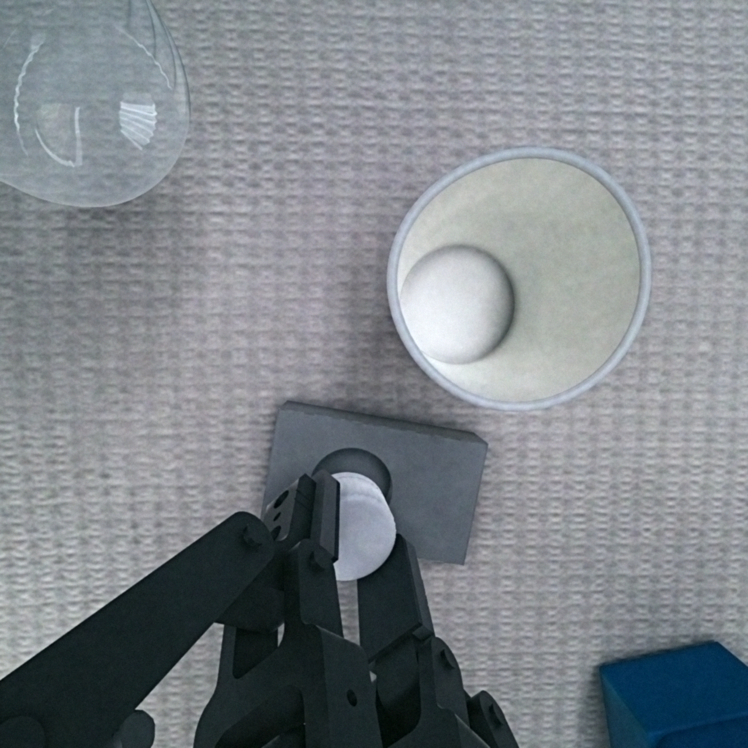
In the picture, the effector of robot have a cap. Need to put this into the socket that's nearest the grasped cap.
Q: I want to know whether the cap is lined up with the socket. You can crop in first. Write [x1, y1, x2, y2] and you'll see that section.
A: [270, 430, 440, 600]
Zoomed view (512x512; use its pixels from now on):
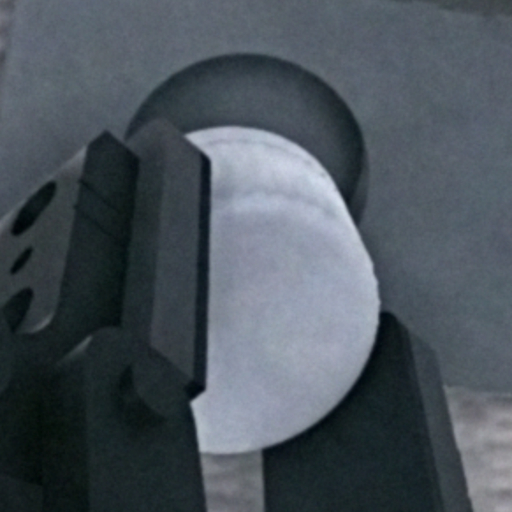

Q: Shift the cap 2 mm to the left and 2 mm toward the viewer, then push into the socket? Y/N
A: No. That move goes the wrong way. Tilt the cap's tail end 10.6° to the left and 5.9° toward the viewer, pivoting on its leading end. Move the cap 2 mm to the right and 2 mm toward the viewer. Then push it straight in.
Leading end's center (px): (220, 249)
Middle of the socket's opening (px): (243, 177)
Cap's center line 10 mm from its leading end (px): (233, 292)
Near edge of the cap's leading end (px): (229, 126)
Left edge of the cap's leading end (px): (87, 255)
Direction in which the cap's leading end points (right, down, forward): [-0.22, -0.18, 0.96]
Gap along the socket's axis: 19 mm
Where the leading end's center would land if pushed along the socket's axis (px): (224, 192)
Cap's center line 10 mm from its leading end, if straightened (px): (217, 284)
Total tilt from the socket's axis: 12.1°
